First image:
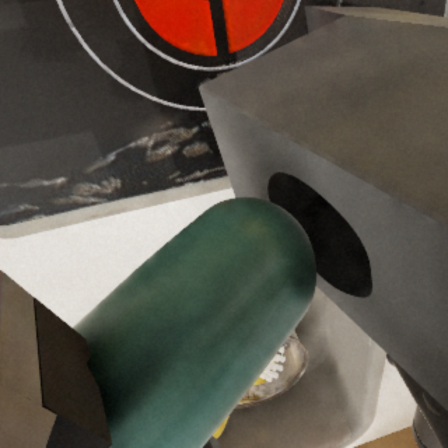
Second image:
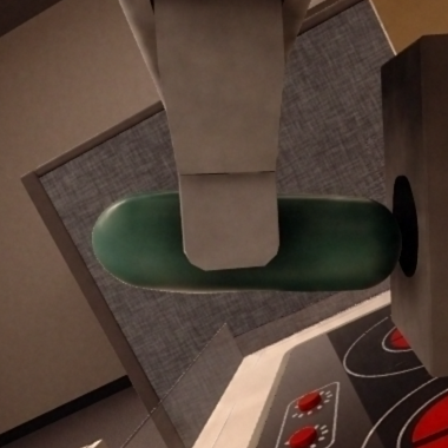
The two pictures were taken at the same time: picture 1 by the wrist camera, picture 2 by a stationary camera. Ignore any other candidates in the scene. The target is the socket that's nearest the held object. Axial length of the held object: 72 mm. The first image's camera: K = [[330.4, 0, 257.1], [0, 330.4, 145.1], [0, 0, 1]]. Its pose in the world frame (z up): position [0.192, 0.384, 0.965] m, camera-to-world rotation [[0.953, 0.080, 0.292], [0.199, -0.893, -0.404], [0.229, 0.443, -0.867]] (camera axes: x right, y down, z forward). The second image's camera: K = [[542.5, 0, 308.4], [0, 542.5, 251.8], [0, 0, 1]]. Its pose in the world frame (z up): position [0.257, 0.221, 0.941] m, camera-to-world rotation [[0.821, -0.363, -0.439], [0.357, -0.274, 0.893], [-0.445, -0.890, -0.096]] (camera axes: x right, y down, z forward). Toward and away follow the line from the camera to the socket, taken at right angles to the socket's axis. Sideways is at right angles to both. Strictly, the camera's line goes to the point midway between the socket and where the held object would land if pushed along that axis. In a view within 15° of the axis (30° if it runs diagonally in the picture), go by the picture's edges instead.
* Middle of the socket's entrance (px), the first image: [314, 236]
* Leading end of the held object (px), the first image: [291, 220]
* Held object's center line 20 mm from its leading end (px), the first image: [207, 307]
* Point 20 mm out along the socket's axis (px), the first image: [220, 314]
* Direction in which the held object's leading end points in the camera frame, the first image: [0.69, -0.59, 0.41]
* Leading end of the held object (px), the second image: [399, 243]
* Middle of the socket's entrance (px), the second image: [404, 224]
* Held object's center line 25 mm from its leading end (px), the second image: [299, 242]
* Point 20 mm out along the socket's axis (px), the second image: [322, 231]
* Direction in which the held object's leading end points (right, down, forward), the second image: [0.99, 0.01, 0.16]
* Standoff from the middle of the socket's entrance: 1 mm
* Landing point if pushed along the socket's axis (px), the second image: [403, 242]
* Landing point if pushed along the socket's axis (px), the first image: [295, 217]
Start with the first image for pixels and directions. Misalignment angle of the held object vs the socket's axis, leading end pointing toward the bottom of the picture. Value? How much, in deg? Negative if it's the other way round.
-8
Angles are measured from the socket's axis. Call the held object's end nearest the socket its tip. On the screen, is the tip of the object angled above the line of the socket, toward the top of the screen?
Yes
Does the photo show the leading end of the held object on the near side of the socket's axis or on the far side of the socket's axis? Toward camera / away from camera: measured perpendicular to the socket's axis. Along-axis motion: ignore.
Far side
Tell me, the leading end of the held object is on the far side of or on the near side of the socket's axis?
Far side
